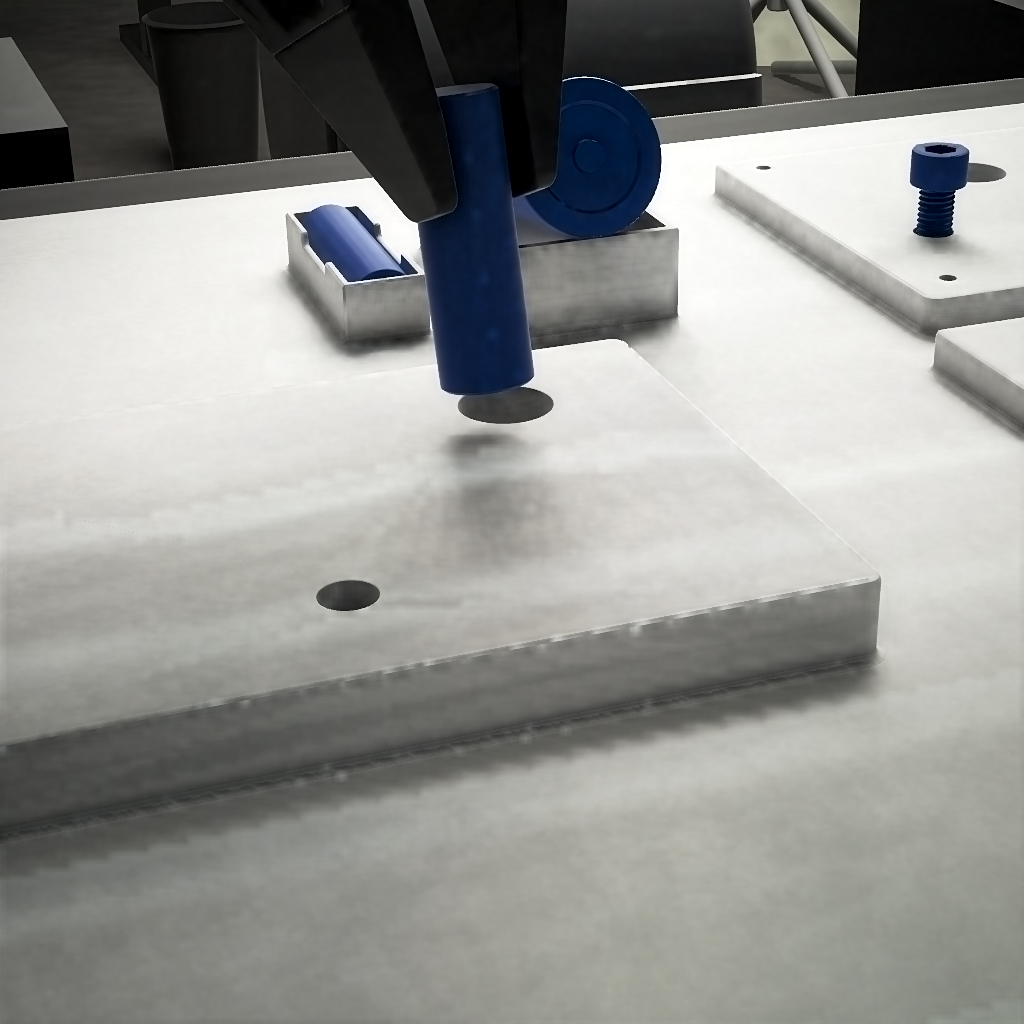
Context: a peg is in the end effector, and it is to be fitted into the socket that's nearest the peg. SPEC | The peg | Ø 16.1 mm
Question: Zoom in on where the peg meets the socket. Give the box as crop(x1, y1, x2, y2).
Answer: crop(190, 80, 690, 580)
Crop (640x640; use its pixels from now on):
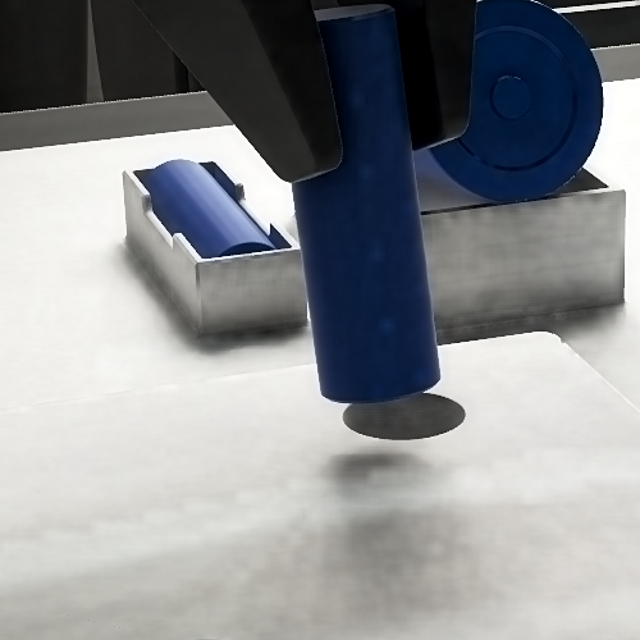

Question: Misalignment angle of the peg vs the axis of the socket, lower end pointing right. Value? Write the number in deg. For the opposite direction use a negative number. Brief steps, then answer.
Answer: Lower end at (381, 388)
30 mm back along its center line: (351, 163)
If it were straight, that would be at (375, 169)
The difference has a component of 24.1 px left
At about 7.82 px/mm, that's 24.1 / 7.82 = 3.1 mm
Its upper end leans asin(3.1 / 30) = 6° that way, so its lower end points right
Final answer: 6

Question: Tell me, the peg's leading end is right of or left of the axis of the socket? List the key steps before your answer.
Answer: Lower end at (381, 388), socket at (403, 414)
Gap along the axis ≈ 8.5 mm
Pushed straight in, it lands at (382, 447)
Its miss has a component of 21.7 px left
Scale that way ≈ 7.36 px/mm
Offset = 21.7 / 7.36 = 2.9 mm
Final answer: Left

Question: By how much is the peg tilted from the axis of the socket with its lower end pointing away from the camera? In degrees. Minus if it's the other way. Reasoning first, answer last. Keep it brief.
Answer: If it were straight, the peg would be seen about 68° from end-on
It's seen about 76° from end-on
Its upper end leans 76 - 68 = 8° away from the camera, so its lower end points towards the camera
Final answer: -8

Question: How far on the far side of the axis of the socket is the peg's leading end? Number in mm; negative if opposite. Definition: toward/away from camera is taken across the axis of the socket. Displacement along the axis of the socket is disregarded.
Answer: -11.0

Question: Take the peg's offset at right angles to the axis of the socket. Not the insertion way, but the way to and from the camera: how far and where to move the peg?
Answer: 11.0 mm farther from the camera

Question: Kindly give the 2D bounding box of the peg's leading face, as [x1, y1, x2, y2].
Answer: [321, 372, 441, 404]

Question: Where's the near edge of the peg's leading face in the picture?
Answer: (380, 403)

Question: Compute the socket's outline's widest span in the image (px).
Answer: 122 px

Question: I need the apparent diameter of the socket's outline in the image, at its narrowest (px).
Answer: 47 px

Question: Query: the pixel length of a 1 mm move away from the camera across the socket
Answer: 2.8

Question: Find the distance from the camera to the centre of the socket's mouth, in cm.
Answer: 34.2 cm

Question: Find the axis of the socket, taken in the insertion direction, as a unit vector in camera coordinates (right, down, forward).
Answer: [0.02, 0.90, 0.44]
